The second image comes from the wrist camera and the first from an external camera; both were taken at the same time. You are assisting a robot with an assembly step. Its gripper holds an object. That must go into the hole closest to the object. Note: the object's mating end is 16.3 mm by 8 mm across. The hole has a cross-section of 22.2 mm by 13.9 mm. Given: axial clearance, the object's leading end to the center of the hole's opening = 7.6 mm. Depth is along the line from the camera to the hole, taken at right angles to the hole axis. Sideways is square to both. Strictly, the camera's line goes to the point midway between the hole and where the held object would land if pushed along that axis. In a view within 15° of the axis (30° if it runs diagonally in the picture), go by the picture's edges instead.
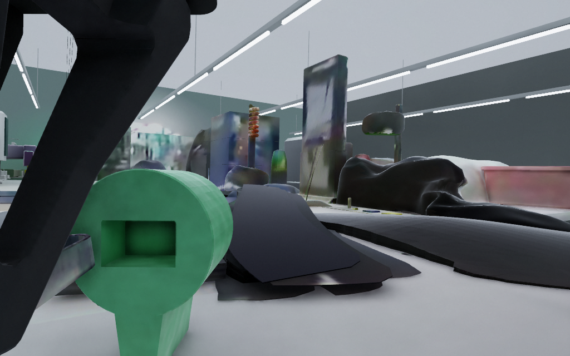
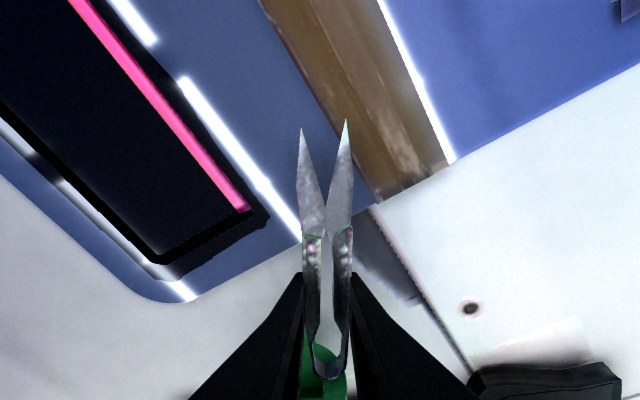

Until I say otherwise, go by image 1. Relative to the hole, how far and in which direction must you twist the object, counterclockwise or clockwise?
Twist it 6.4° clockwise.
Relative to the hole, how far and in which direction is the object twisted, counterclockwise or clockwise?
It's twisted 6.4° counterclockwise.
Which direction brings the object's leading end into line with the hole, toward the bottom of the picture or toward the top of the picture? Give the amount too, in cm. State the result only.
Down, 0.53 cm
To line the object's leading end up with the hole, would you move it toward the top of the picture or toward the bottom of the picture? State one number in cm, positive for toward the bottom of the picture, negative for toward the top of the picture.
0.53
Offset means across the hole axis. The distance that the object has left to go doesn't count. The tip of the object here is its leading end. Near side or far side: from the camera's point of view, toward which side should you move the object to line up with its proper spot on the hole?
Near side
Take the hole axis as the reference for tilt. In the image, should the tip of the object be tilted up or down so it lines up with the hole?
down
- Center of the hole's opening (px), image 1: (138, 243)
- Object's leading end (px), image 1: (77, 248)
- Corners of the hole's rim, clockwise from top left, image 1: (101, 220), (175, 220), (175, 267), (101, 266)
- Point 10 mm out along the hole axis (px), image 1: (122, 251)
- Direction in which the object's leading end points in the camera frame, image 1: [-0.01, -0.08, 1.00]
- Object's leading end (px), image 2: (328, 372)
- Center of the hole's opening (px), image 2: (299, 382)
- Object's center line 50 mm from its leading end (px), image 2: (328, 279)
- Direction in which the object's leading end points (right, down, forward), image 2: [0.02, 0.95, 0.31]
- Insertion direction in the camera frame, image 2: [0.01, 0.92, 0.38]
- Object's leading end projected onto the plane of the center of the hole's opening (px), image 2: (328, 382)
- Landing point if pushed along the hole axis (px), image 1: (92, 242)
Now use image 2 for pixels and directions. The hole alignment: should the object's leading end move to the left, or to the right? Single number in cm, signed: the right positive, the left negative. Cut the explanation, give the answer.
-1.37
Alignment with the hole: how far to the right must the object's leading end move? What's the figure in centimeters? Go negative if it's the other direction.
-1.37
